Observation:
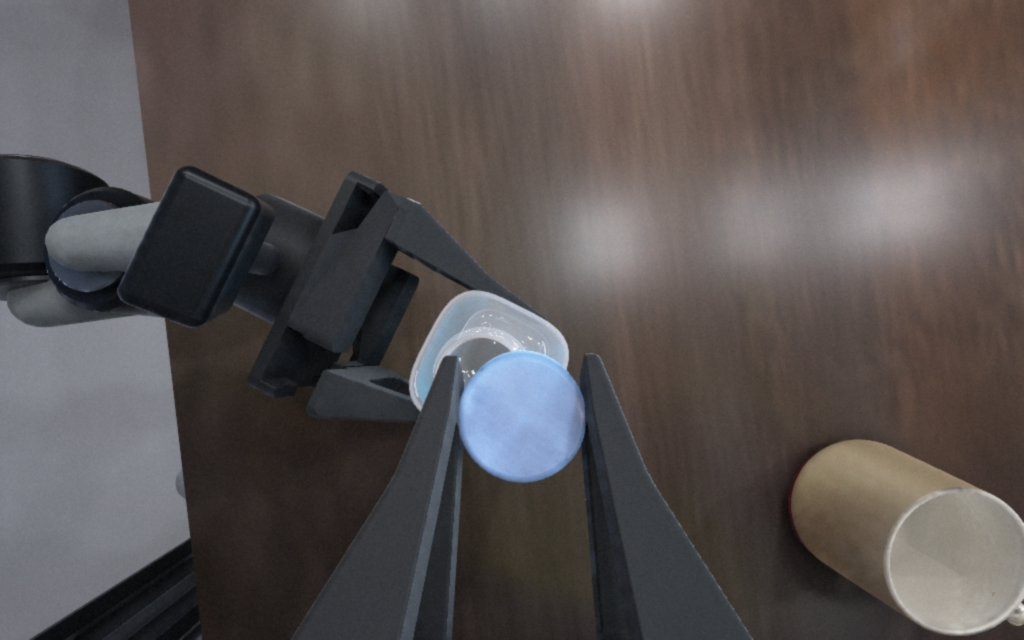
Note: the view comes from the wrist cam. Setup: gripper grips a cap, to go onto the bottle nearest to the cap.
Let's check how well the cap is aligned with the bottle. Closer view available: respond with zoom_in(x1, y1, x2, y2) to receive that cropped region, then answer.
zoom_in(410, 210, 760, 560)
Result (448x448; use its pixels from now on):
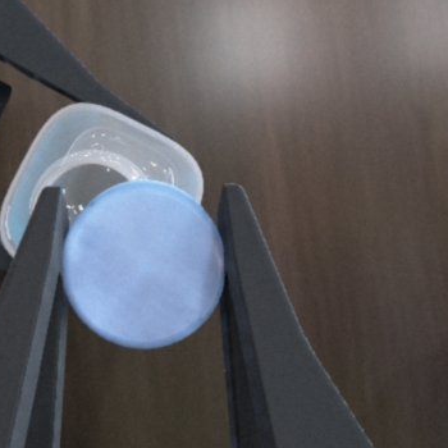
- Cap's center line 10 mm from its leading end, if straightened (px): (144, 261)
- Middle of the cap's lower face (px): (143, 253)
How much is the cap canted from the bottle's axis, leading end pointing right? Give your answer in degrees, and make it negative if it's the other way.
1
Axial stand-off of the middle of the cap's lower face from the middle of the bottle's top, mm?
Unclear from nearly end-on: probably 6 to 22 mm. A side view would settle it.
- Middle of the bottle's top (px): (88, 220)
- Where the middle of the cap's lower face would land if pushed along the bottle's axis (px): (143, 245)
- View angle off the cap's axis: 9°
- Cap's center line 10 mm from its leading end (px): (143, 262)
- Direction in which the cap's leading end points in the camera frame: [0.03, 0.02, 1.00]
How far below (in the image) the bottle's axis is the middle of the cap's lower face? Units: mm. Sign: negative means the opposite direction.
5.7
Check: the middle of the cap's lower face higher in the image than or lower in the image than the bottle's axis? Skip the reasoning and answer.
Lower
